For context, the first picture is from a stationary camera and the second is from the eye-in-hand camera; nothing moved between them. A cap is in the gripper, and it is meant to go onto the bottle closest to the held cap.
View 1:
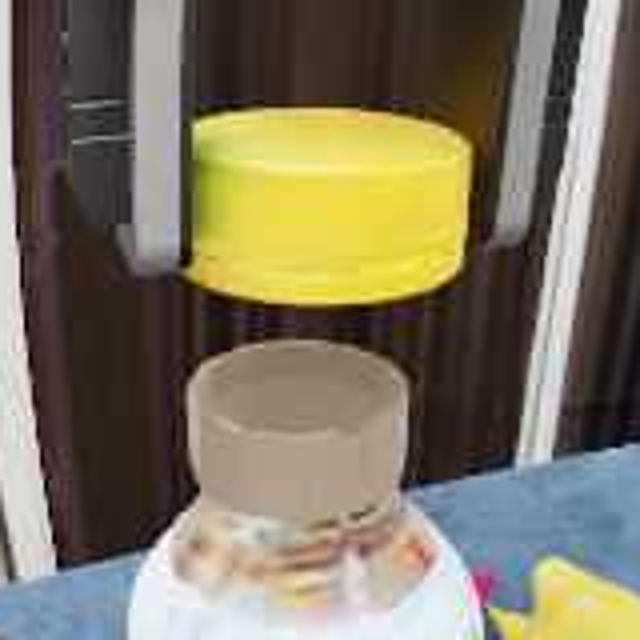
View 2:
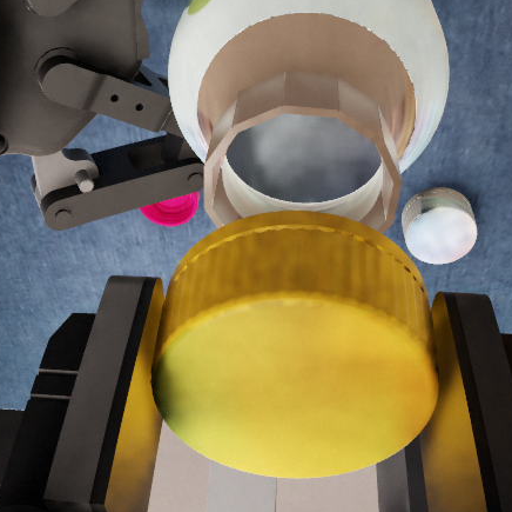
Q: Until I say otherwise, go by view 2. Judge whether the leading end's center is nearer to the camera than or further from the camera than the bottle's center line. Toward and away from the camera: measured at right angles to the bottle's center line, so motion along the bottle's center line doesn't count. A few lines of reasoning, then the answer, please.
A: View 2: leading end at [297, 316], bottle at [301, 194]
View 1: leading end at [316, 253], bottle at [298, 384]
Let g be the gap along the axis, d the offset away from view 2's camera, and s the offset to the right in view 2
s ≈ -0.3 mm
In view 2 it looks 18.0 mm out along the axis: 0.56 g + 0.83 d = 18.0
In view 1 it looks 17.7 mm out along the axis: 0.9 g - 0.41 d + 0.16 s = 17.7
Solving: g = 22.6 mm, d = 6.4 mm
Answer: further
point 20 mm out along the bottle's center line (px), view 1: [301, 257]
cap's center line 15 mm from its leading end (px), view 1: [321, 145]
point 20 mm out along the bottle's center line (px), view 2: [299, 271]
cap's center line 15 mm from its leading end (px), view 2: [294, 394]
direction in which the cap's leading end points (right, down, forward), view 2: [0.01, -0.75, 0.66]
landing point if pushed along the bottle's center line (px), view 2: [299, 224]
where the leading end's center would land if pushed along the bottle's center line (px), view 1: [312, 403]
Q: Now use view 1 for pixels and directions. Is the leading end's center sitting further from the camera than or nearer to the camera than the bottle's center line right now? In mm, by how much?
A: nearer, 6.1 mm
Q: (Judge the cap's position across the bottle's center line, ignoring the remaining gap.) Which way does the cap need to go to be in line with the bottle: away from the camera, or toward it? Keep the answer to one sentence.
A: It needs to go away from the camera.
